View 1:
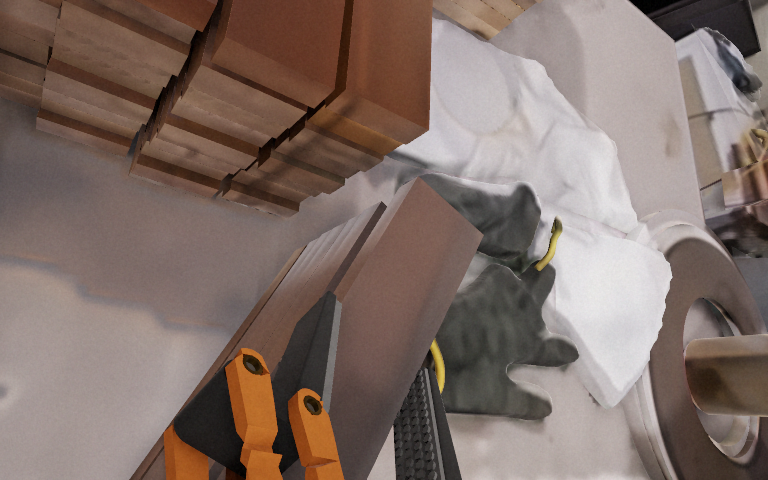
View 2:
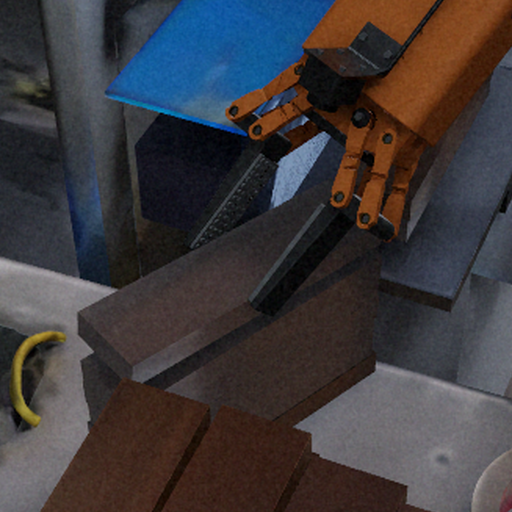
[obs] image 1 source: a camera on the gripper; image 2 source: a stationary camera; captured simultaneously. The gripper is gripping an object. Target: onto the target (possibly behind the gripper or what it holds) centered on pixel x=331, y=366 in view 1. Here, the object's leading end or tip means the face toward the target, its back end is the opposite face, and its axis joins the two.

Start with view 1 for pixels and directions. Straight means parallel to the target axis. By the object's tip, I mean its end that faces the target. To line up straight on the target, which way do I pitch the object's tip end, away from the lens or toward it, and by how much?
Toward the lens, 5.9°
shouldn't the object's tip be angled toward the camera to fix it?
yes
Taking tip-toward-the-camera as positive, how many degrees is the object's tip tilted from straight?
-5.9 degrees
